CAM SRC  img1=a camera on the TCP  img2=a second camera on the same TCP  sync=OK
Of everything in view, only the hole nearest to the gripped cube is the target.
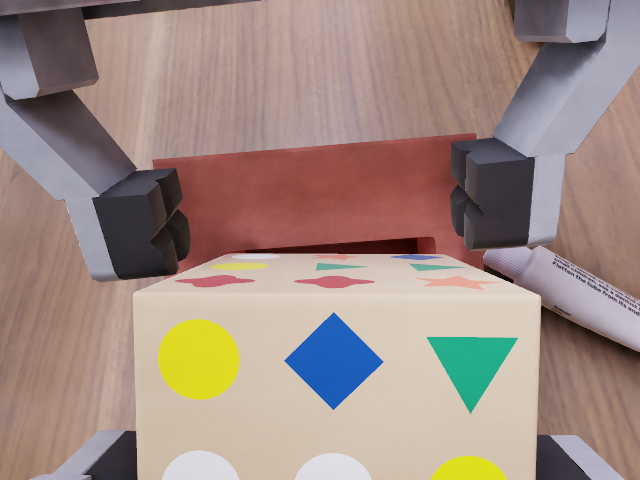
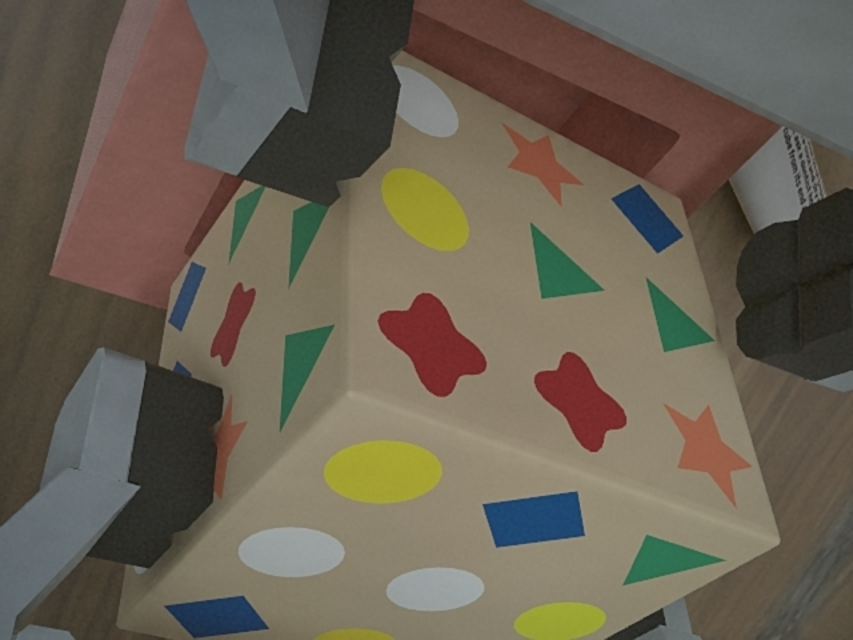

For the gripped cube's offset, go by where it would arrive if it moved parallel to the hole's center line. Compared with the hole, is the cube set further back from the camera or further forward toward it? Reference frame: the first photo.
Further back

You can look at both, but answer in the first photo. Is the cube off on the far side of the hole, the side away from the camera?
Yes

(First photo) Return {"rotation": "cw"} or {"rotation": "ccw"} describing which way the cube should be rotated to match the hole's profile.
{"rotation": "ccw"}
